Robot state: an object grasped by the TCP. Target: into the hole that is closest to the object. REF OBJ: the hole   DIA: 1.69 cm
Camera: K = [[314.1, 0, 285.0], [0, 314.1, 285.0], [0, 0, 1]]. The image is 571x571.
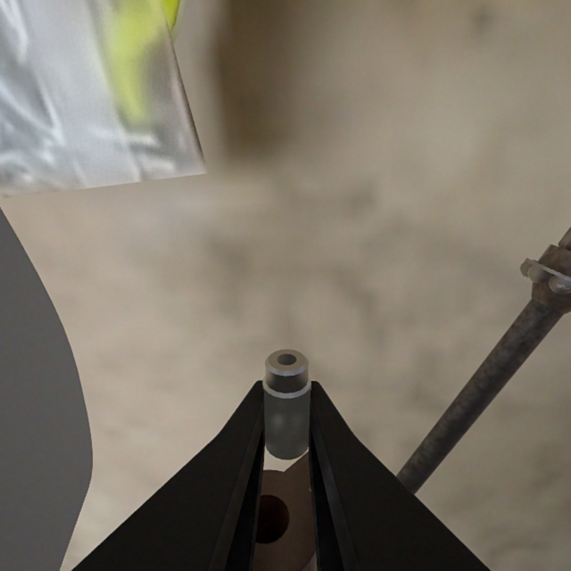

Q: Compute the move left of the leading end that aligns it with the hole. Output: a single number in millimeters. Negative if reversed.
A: 8.1
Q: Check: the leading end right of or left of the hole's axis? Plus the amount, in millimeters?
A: 8.1 mm right
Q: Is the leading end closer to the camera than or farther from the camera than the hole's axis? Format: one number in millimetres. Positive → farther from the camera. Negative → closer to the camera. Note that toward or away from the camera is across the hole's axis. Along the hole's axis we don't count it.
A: 3.5
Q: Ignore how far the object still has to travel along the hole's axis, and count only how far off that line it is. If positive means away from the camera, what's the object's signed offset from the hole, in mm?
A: +3.5 mm
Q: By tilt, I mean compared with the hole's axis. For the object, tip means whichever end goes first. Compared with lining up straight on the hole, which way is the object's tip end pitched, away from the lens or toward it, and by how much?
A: Away from the lens, 2°
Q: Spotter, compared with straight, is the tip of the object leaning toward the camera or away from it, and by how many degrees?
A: Away from the camera, 2°
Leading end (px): (287, 444)
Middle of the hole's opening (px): (265, 517)
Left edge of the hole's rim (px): (241, 518)
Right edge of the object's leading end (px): (307, 443)
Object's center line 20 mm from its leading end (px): (286, 397)
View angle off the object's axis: 42 degrees
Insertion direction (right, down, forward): [0.01, 0.95, 0.32]
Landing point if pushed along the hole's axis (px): (287, 506)
